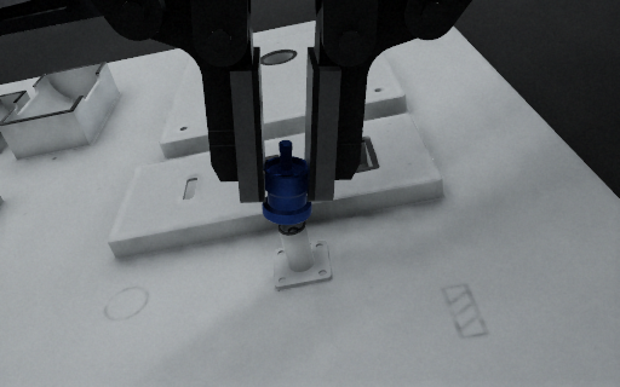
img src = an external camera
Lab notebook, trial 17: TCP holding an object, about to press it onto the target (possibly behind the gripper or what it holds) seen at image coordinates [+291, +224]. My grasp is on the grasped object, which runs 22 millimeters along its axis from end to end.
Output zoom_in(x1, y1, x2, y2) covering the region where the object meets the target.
zoom_in(220, 120, 360, 260)
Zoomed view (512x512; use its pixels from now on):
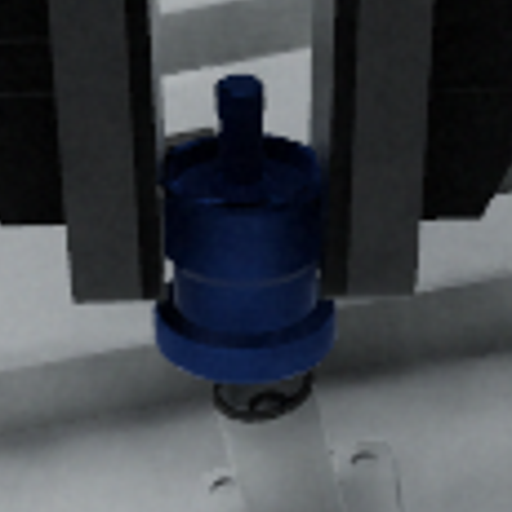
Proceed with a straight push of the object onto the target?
No. Tilt the object's back end 12 degrees left and 3 degrees closer to the camera, pivoting on its bottom. Then push it straight on.
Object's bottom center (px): (245, 337)
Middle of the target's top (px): (261, 382)
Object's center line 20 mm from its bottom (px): (243, 111)
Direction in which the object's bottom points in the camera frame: [-0.01, 0.86, 0.51]
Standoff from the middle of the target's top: 4.5 mm
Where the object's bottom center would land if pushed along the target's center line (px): (257, 381)
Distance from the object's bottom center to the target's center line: 0.5 mm
